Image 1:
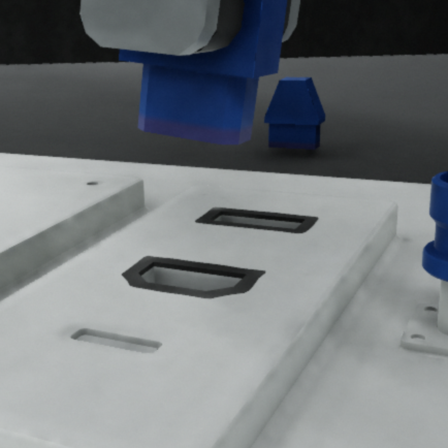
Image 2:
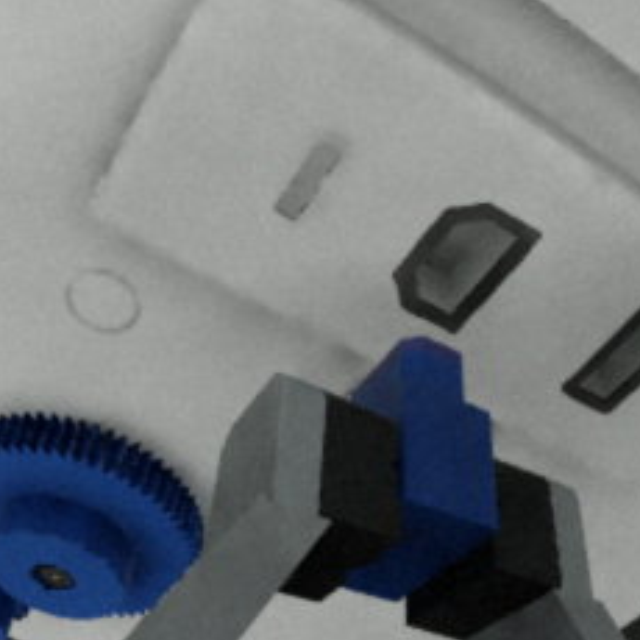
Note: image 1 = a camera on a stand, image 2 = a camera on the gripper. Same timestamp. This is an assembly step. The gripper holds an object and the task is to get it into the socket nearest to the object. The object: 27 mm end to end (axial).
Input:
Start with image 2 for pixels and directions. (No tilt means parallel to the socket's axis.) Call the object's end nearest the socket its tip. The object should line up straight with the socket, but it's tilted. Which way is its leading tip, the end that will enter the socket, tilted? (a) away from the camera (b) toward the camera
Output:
b
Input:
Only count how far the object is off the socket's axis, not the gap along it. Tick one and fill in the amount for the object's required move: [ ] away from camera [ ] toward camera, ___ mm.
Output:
Away from camera, 1.0 mm
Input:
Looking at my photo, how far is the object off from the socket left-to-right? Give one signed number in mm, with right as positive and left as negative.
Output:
-9.3 mm
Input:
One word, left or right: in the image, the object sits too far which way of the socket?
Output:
left
